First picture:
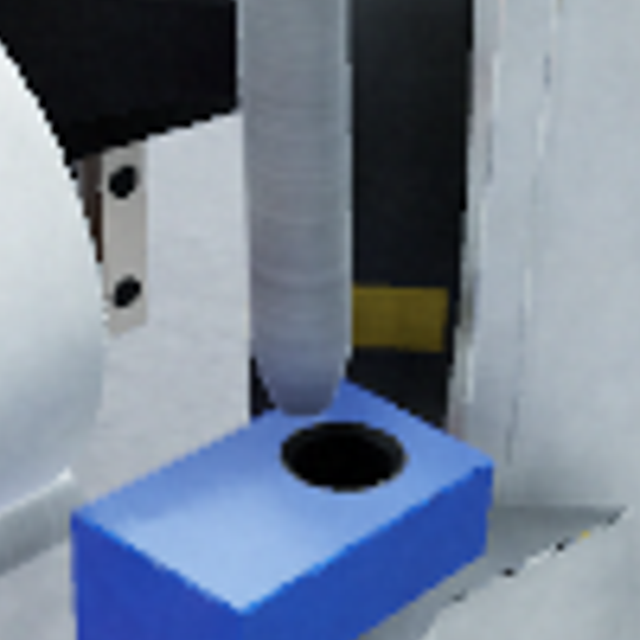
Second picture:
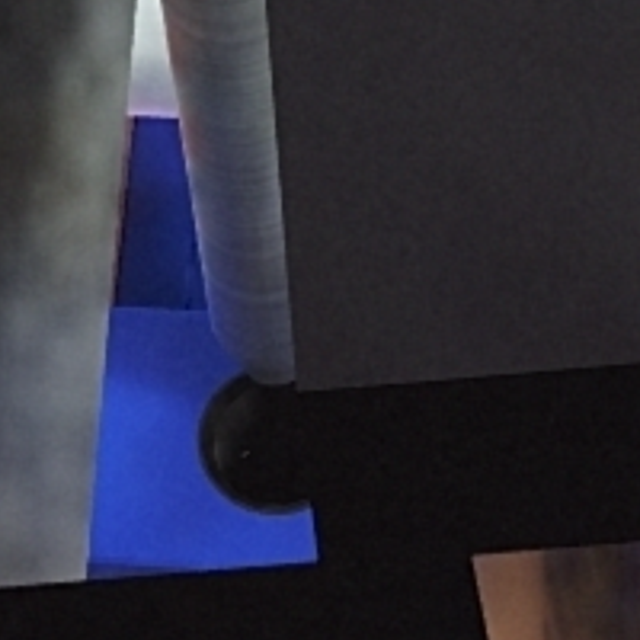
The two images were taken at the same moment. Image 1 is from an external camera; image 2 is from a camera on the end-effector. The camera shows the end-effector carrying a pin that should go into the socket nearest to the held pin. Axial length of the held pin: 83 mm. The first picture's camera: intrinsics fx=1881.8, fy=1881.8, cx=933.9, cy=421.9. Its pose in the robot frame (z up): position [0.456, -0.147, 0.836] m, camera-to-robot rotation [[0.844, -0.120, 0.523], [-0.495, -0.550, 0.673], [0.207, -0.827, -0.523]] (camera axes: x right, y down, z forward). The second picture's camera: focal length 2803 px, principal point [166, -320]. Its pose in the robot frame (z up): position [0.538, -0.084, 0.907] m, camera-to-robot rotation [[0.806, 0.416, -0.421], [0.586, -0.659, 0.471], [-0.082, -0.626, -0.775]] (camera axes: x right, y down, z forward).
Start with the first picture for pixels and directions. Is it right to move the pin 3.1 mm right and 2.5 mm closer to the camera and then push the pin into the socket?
Not yet. Swing the pin's upper end 3.0° right, pivoting on its leading end. Then make that move, and guide it straight in.
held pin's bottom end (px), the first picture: [303, 406]
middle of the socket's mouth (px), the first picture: [344, 456]
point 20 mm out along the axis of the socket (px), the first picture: [356, 221]
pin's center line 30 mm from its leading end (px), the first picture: [292, 24]
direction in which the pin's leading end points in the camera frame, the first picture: [-0.15, 0.84, 0.52]
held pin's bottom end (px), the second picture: [275, 355]
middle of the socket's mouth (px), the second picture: [277, 438]
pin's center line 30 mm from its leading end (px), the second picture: [239, 66]
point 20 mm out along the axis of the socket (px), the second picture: [258, 282]
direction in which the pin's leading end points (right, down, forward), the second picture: [0.09, 0.67, 0.74]
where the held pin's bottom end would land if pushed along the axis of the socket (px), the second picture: [277, 374]
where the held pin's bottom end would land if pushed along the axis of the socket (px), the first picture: [301, 435]
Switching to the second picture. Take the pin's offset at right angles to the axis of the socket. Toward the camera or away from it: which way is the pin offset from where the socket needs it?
Away
